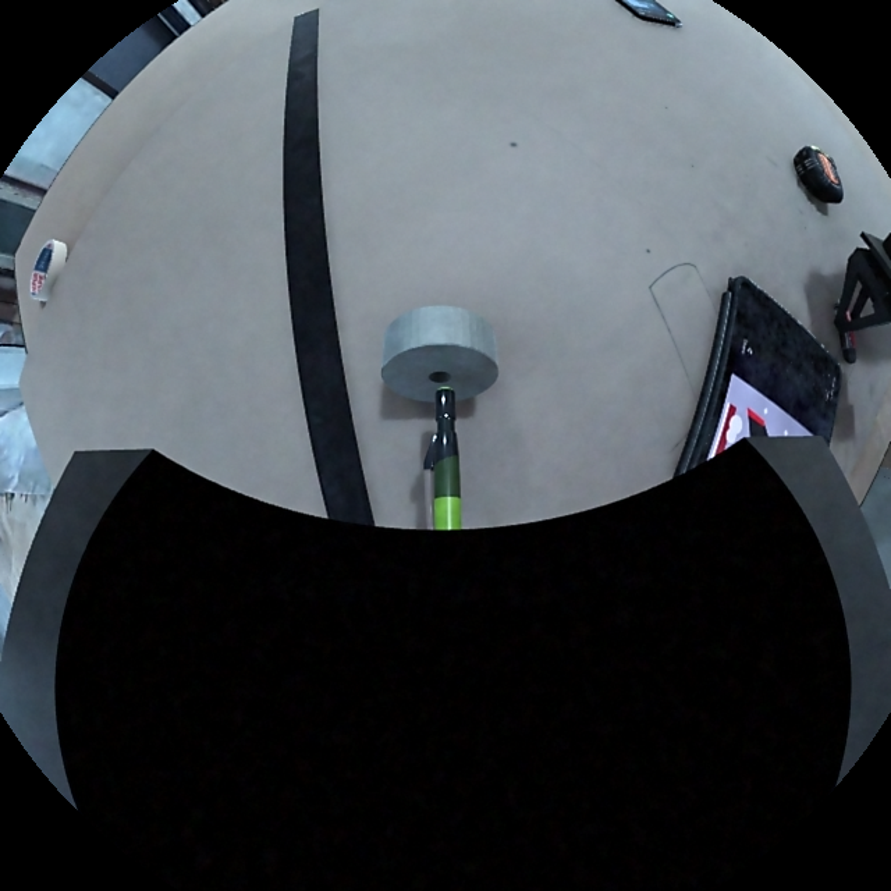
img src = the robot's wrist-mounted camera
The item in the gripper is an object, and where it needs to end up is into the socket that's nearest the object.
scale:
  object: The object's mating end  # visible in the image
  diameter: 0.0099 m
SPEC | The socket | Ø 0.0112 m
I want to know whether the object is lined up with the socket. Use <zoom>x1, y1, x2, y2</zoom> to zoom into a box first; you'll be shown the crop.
<zoom>390, 330, 530, 470</zoom>
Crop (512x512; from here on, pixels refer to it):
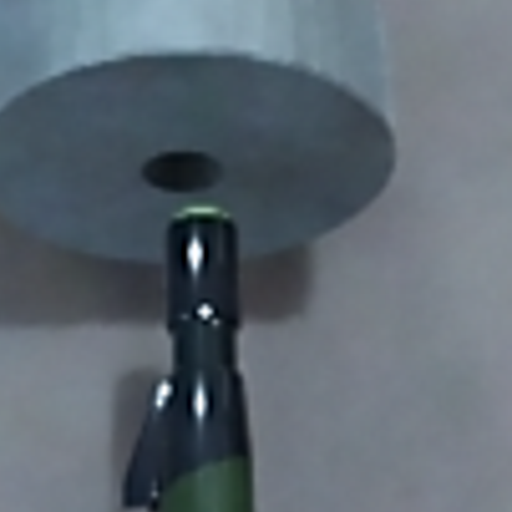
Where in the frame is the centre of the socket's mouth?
(182, 172)
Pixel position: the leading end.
(201, 217)
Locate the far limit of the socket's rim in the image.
(183, 192)
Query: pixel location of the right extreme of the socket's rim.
(225, 171)
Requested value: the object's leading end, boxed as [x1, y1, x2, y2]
[170, 203, 232, 232]
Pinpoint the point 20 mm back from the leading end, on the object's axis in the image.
(204, 360)
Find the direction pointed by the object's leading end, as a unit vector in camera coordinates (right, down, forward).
[-0.02, -0.95, 0.32]
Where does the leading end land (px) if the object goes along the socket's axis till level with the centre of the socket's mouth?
(200, 171)
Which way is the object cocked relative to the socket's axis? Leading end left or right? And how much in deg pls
0°
